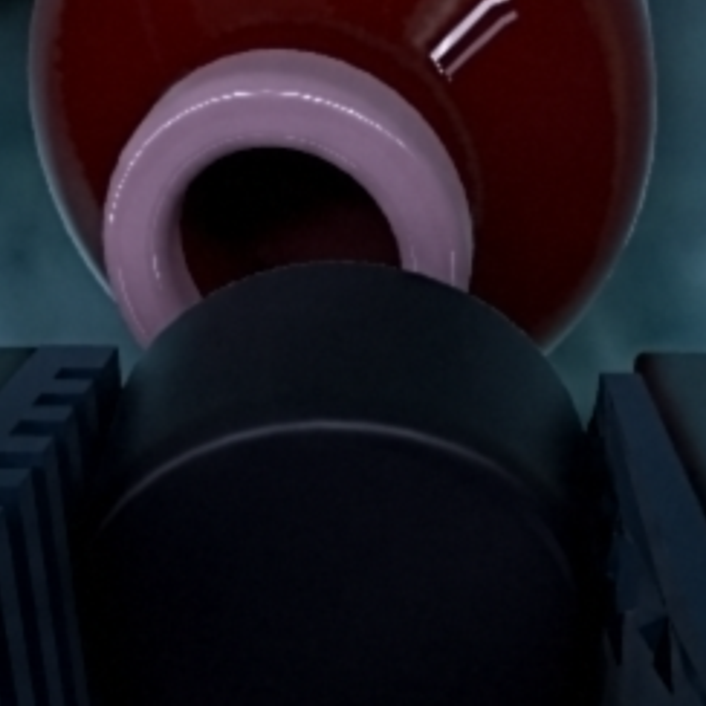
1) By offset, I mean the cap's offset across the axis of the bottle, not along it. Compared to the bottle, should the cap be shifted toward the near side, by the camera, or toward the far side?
Toward the near side, 3.9 mm.

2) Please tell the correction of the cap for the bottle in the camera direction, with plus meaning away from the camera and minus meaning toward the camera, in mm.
-3.9 mm

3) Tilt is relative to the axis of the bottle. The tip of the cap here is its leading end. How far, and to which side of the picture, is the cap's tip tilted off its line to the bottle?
5° to the left

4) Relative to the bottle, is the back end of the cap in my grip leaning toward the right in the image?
Yes

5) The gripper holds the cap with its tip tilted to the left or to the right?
The tip is tilted to the left.

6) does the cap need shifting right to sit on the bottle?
no
